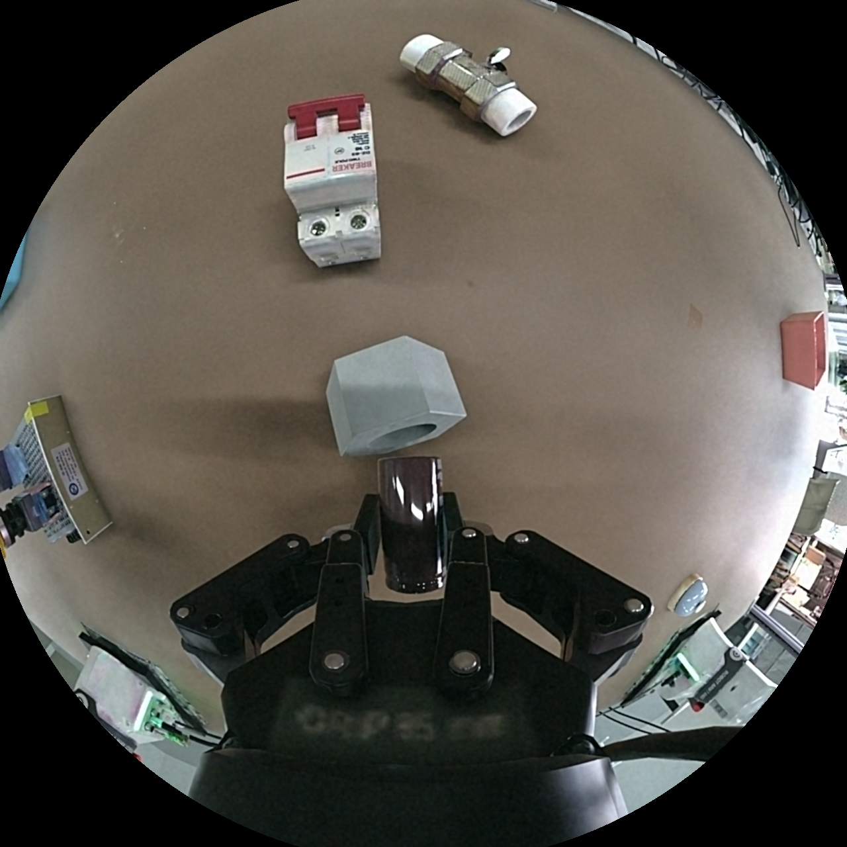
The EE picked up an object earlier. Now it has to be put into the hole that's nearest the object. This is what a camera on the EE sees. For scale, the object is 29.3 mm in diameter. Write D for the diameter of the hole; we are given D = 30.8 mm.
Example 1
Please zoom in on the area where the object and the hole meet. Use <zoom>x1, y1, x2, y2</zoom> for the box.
<zoom>260, 400, 540, 680</zoom>
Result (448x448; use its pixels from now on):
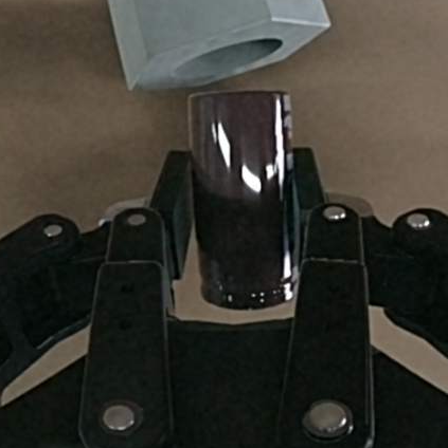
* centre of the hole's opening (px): (228, 59)
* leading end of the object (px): (238, 93)
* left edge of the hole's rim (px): (172, 76)
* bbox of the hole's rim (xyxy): [172, 38, 283, 78]
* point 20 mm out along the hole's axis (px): (249, 131)
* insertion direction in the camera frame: [-0.30, -0.93, 0.23]
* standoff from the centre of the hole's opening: 7.7 mm
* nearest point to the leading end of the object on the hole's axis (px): (236, 87)
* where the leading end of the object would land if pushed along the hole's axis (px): (231, 68)

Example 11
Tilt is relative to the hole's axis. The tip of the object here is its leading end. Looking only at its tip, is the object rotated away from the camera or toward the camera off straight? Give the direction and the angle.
Toward the camera, 5.3°

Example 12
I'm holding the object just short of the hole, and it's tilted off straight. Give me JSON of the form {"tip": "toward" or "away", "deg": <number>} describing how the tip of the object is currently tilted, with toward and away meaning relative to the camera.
{"tip": "toward", "deg": 5.3}

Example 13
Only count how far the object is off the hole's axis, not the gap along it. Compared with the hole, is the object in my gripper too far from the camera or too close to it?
It's too far from the camera.

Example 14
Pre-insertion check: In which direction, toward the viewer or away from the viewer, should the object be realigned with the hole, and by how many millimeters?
Toward the viewer, 12.5 mm

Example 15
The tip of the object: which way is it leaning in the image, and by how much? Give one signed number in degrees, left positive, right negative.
-14.1°
